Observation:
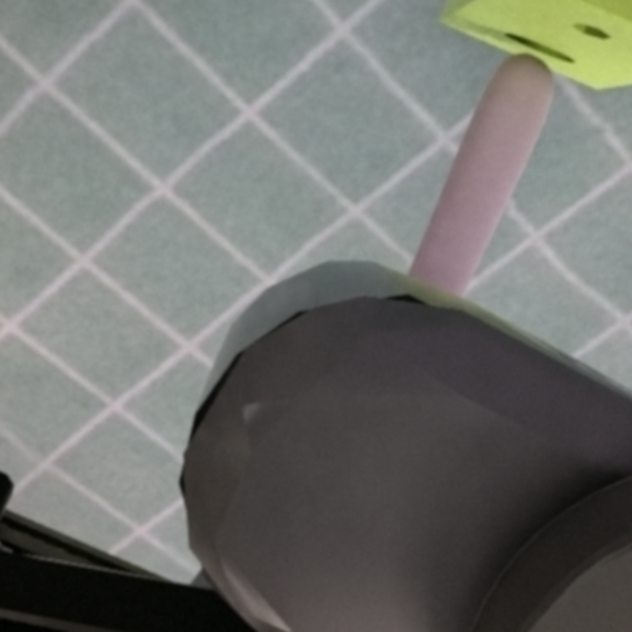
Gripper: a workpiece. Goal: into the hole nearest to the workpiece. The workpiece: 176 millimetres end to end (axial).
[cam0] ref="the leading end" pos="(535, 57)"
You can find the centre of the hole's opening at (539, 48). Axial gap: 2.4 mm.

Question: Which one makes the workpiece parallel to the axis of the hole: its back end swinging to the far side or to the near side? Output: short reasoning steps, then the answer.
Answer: If it were straight, the workpiece would be seen about 79° from end-on
It's seen about 65° from end-on
Its back end leans 79 - 65 = 14° to the near side, so its leading end points to the far side
So: Far side
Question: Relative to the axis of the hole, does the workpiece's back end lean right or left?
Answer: Left
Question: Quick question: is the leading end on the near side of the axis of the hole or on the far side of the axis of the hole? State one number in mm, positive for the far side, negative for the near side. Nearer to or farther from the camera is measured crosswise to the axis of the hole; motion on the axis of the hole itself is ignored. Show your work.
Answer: Leading end at (535, 57), hole at (539, 48)
Gap along the axis ≈ 2.4 mm
Pushed straight in, it lands at (539, 47)
Its miss has a component of 0.2 px to the near side
Scale that way ≈ 0.88 px/mm
Offset = 0.2 / 0.88 = 0.2 mm
So: -0.2
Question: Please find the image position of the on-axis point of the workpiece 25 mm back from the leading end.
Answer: (494, 147)
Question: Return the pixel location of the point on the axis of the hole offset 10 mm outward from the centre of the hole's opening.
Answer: (524, 86)
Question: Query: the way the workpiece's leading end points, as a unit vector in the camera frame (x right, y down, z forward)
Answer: [0.43, -0.88, 0.21]
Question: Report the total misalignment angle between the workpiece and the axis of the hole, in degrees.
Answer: 14
